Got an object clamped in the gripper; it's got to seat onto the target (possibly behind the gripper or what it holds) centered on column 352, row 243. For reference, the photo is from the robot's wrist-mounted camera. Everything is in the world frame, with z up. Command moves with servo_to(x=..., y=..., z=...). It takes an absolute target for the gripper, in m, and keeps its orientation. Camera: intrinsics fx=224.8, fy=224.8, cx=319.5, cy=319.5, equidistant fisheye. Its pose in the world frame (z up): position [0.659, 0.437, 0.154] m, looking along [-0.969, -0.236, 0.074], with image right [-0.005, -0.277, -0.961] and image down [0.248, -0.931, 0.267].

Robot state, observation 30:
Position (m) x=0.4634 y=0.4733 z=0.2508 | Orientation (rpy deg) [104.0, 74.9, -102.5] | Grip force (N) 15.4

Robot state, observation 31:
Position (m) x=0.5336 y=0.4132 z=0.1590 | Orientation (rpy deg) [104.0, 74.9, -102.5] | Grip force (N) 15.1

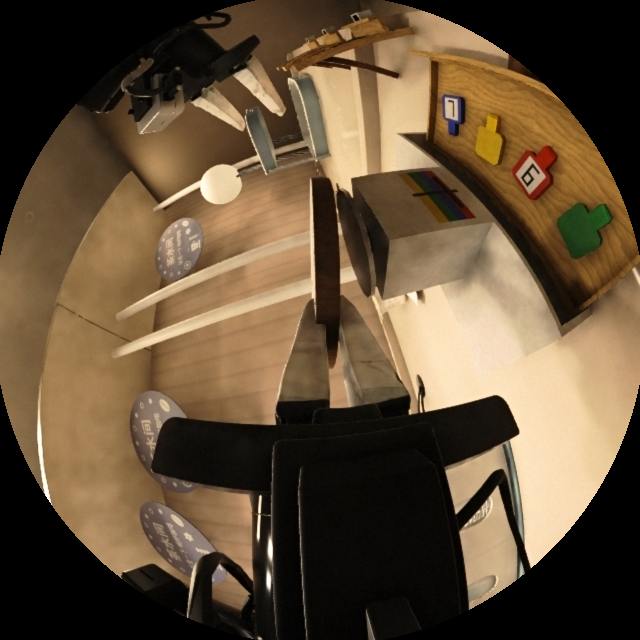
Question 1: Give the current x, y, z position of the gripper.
x=0.5336 y=0.4132 z=0.1590

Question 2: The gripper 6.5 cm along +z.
servo_to(x=0.5336, y=0.4132, z=0.2240)

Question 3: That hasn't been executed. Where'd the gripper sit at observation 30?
x=0.4634 y=0.4733 z=0.2508
